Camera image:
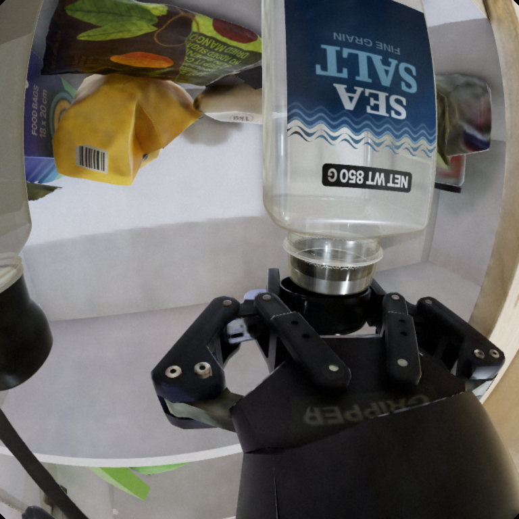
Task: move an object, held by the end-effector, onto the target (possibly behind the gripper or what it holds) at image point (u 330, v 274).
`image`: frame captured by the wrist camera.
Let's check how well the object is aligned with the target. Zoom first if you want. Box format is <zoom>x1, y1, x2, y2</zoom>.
<zoom>220, 230, 400, 410</zoom>
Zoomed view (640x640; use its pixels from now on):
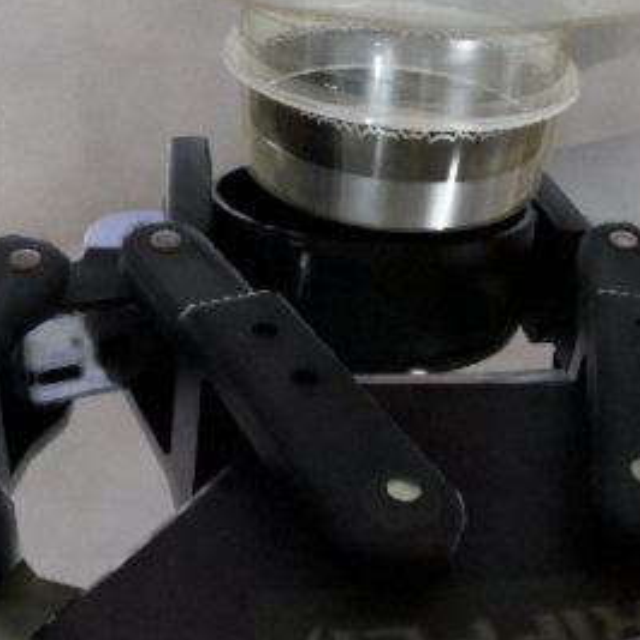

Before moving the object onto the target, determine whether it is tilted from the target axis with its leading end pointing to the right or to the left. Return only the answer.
Left

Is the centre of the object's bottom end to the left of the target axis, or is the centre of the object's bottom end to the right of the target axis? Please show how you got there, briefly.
Leading end at (372, 192), target at (391, 158)
Gap along the axis ≈ 6.7 mm
Pushed straight on, it lands at (376, 155)
Its miss has a component of 15.3 px to the left
Scale that way ≈ 6.15 px/mm
Offset = 15.3 / 6.15 = 2.5 mm
=> Left

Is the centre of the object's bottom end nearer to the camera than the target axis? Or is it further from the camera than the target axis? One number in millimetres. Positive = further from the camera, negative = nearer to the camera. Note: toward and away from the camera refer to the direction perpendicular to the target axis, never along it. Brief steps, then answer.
Leading end at (372, 192), target at (391, 158)
Gap along the axis ≈ 6.7 mm
Pushed straight on, it lands at (376, 155)
Its miss has a component of 0.5 px further from the camera
Scale that way ≈ 2.57 px/mm
Offset = 0.5 / 2.57 = 0.2 mm
=> 0.2

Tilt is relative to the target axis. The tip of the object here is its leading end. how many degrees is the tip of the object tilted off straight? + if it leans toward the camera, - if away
-11°

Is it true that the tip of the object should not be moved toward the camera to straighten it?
No
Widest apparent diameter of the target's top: 298 px
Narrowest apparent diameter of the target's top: 127 px
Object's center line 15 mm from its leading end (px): (364, 277)
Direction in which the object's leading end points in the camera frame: [0.02, -0.98, -0.19]
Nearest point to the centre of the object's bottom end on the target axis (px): (387, 195)
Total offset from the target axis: 2.5 mm
